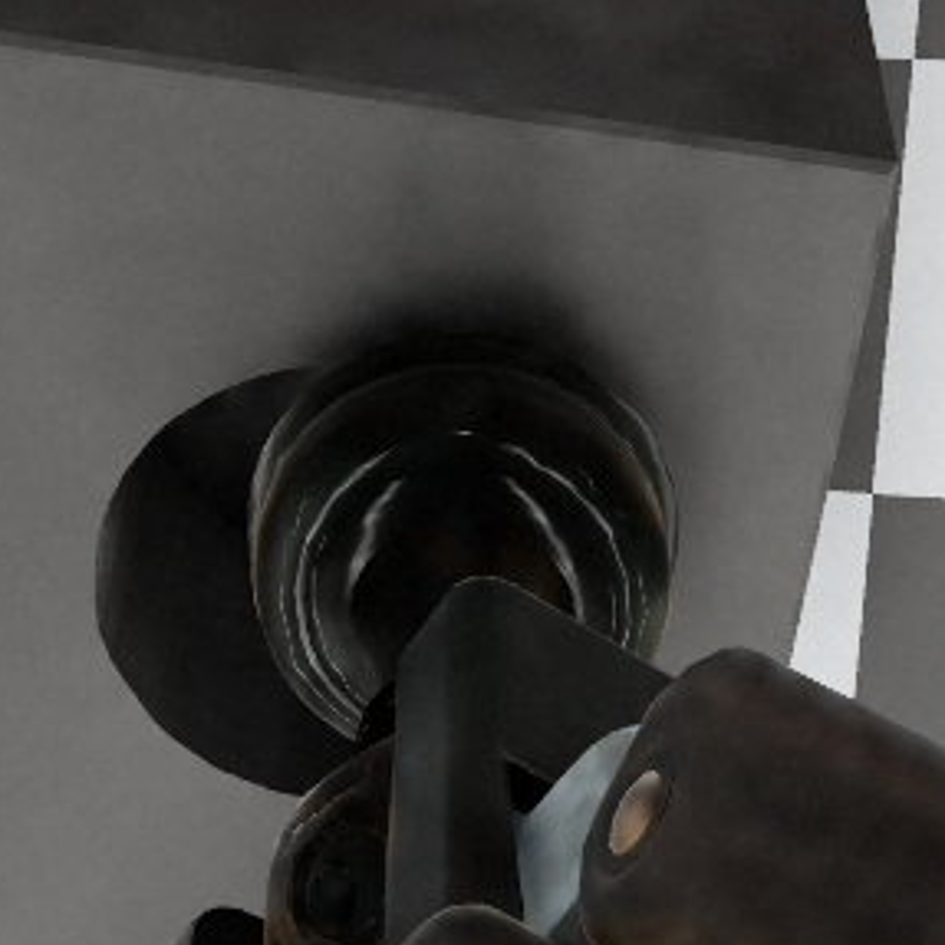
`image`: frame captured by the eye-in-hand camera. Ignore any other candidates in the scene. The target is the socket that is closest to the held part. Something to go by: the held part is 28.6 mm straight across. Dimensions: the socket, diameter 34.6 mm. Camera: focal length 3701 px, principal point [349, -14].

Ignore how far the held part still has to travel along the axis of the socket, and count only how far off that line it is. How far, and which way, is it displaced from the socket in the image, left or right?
8 mm right

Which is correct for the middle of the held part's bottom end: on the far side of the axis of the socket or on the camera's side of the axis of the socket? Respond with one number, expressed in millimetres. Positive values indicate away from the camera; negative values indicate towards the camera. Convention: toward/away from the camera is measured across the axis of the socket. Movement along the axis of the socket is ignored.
-8

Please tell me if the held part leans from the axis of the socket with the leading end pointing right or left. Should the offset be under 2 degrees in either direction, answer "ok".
ok

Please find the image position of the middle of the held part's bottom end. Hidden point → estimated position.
[465, 519]

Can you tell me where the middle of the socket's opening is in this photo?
[347, 590]

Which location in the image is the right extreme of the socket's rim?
[604, 609]

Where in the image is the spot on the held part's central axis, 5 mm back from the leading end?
[462, 558]

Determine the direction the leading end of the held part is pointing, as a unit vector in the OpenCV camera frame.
[0.06, -0.38, 0.92]

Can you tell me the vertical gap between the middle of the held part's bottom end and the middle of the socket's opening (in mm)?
4

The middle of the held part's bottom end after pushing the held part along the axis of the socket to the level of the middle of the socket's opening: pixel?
[466, 490]

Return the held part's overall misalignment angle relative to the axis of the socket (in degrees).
0
